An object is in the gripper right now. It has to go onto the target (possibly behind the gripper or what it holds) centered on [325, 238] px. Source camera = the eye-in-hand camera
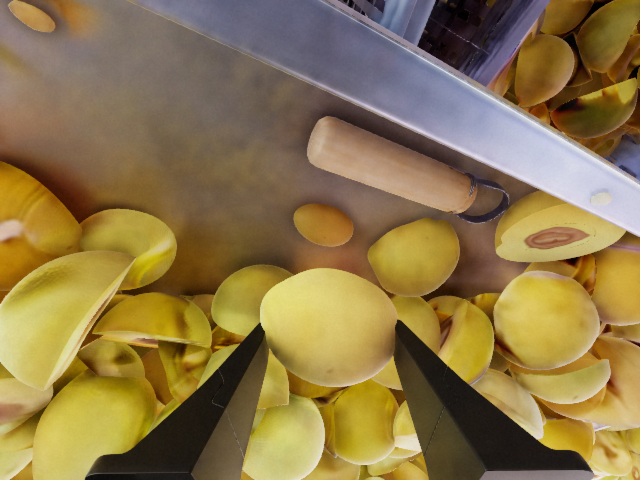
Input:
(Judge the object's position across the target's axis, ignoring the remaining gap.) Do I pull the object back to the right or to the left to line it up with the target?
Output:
right
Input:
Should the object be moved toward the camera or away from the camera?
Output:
toward the camera
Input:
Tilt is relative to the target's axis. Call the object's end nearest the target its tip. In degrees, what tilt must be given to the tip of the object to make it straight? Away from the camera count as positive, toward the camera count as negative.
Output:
-15°
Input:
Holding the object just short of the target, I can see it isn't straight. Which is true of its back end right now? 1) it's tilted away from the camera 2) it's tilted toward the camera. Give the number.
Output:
2
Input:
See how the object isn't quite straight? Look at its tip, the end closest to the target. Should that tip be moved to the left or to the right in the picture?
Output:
Left
